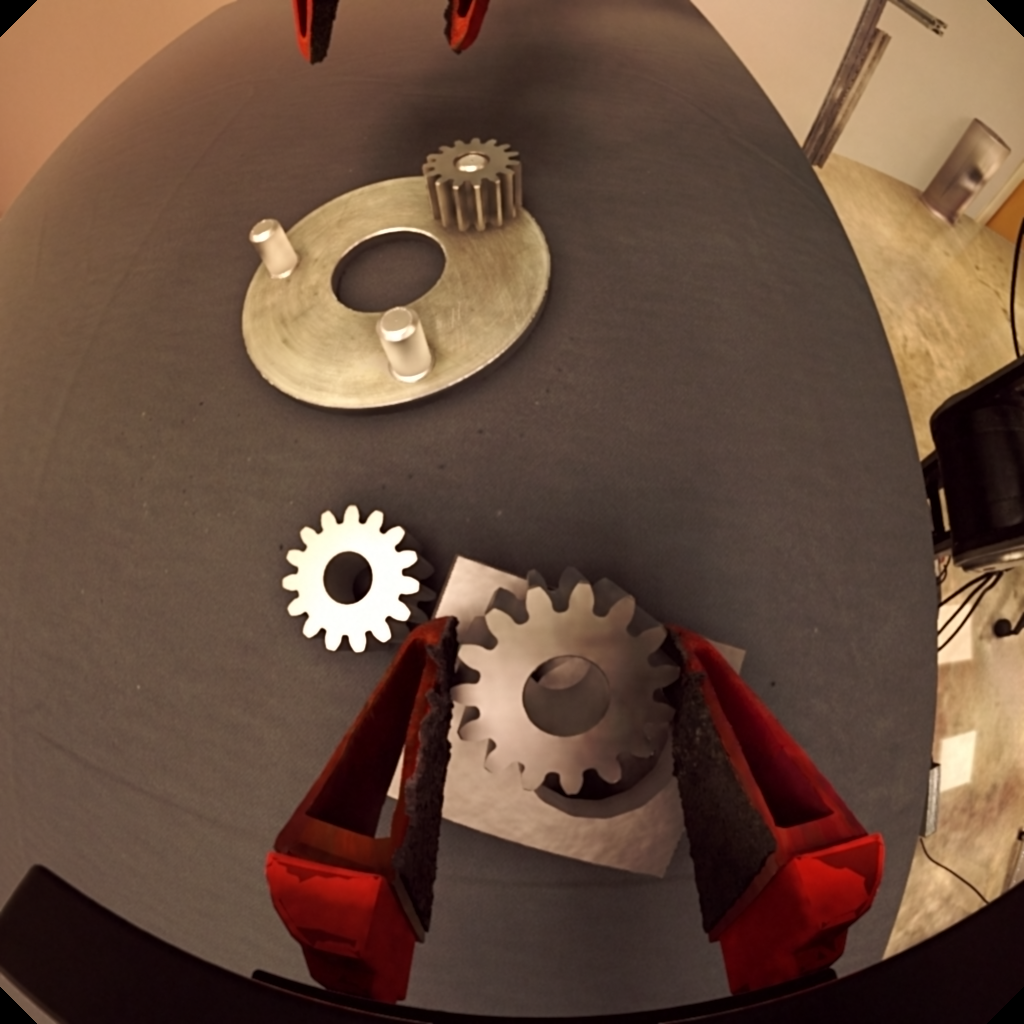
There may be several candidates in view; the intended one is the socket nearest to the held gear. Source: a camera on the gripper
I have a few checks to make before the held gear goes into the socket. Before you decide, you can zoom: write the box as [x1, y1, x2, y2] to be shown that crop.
[310, 400, 830, 920]
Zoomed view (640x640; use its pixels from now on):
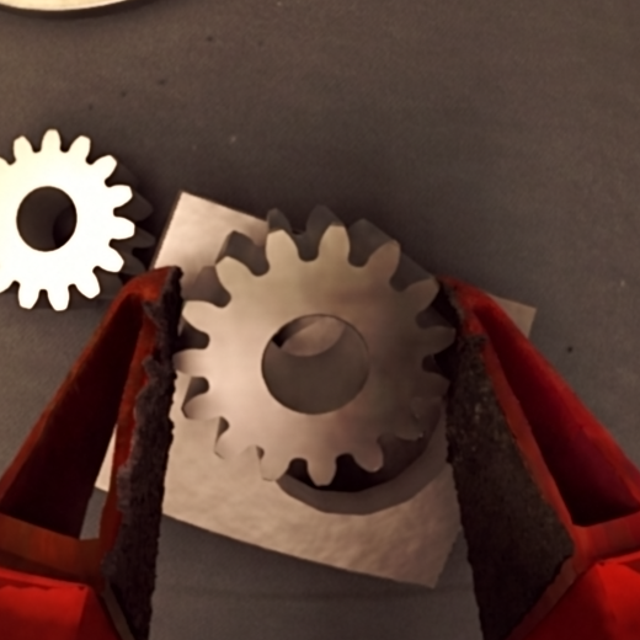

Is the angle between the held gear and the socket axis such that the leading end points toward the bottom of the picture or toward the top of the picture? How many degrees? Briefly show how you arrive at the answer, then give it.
Leading end at [305, 317]
20 mm back along its center line: [313, 353]
If it were straight, that would be at [314, 321]
The difference has a component of 32.1 px toward the bottom of the picture
At about 6.43 px/mm, that's 32.1 / 6.43 = 5.0 mm
Its back end leans asin(5.0 / 20) = 14° that way, so its leading end points toward the top of the picture
=> 14° up

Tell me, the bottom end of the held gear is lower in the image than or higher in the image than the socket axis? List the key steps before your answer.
Leading end at [305, 317], socket at [360, 416]
Gap along the axis ≈ 6.9 mm
Pushed straight in, it lands at [302, 315]
Its miss has a component of 102.8 px toward the top of the picture
Scale that way ≈ 4.93 px/mm
Offset = 102.8 / 4.93 = 20.9 mm
=> Higher
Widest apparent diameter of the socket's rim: 216 px
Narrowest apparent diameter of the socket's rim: 199 px
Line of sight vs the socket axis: 15°
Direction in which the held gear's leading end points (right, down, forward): [0.03, 0.01, 1.00]
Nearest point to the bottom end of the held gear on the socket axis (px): [366, 423]
